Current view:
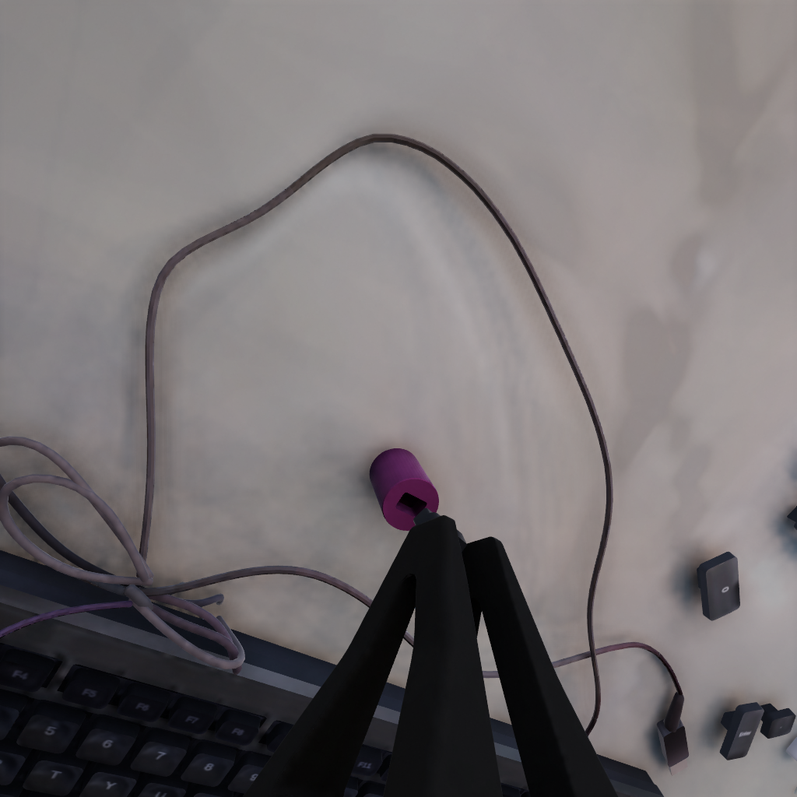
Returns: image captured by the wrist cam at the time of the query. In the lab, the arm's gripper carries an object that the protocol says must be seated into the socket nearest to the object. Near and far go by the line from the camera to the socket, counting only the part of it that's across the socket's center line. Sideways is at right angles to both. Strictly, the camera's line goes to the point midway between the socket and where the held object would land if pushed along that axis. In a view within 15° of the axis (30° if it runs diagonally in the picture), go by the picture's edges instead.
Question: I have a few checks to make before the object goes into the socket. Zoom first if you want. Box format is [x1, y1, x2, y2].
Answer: [350, 390, 500, 540]
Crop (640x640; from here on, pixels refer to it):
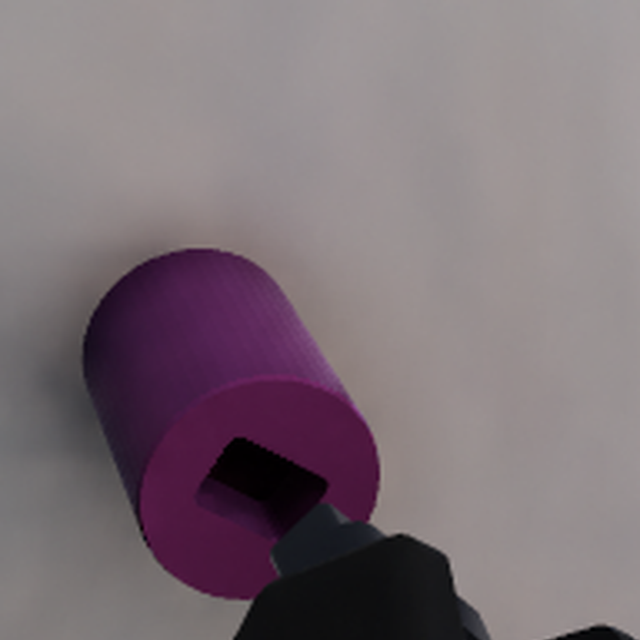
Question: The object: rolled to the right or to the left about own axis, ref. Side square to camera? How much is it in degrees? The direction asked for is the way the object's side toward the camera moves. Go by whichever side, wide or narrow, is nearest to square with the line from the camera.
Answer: left, 19°
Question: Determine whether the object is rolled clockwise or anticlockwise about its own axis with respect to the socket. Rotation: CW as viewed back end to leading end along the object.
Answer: clockwise
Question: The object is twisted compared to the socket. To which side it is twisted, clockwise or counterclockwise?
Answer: Clockwise
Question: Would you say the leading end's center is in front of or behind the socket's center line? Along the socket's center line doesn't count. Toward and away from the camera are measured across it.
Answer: in front
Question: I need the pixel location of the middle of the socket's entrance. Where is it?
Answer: [261, 491]
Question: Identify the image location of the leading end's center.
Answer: [335, 559]
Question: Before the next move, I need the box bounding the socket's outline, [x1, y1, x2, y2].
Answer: [188, 433, 333, 548]
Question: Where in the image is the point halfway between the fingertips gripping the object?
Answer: [454, 607]
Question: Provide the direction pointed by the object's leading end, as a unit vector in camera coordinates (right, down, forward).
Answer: [-0.24, -0.34, 0.91]
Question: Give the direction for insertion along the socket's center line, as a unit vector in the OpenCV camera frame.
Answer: [-0.23, -0.29, 0.93]
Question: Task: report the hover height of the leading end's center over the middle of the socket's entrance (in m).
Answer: 0.0249 m
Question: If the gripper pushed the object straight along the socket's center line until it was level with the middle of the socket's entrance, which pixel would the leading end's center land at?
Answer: [245, 391]
